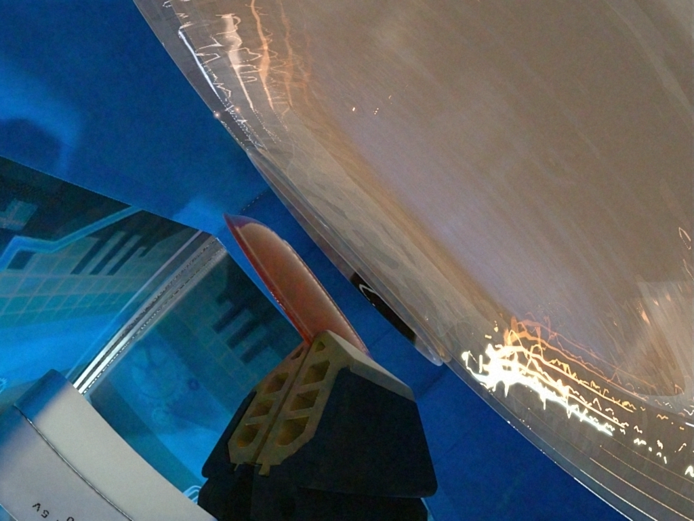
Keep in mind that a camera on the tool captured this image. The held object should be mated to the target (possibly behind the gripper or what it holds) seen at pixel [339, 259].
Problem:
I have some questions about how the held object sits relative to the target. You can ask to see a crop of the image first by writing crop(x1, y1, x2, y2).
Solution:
crop(130, 70, 520, 460)
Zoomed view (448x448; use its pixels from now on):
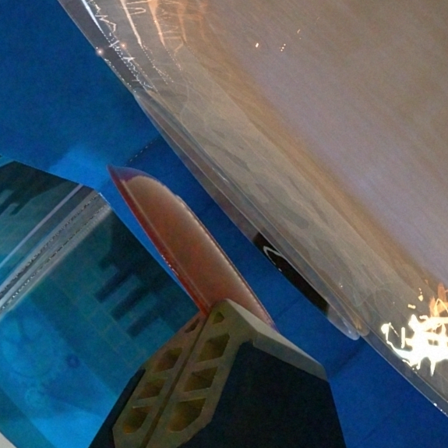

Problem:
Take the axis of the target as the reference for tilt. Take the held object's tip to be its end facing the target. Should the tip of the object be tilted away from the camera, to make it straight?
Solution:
No

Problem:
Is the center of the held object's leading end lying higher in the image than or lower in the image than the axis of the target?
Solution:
lower

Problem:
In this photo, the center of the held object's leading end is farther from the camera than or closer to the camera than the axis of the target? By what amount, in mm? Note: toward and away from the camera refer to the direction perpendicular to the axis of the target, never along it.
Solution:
Hard to tell from this view: probably between 0.0 mm and 27.0 mm farther. A closer look or another angle would help.

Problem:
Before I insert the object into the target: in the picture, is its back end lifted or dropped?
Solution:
Lifted

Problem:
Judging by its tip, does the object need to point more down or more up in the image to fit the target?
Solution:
up
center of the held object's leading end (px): (226, 267)
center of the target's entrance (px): (240, 217)
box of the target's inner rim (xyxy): [139, 99, 348, 330]
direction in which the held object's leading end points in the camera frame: [0.80, -0.58, 0.18]
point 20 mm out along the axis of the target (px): (209, 246)
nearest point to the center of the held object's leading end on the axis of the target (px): (206, 248)
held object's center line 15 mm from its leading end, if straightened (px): (204, 286)
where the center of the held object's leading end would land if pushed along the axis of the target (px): (257, 238)
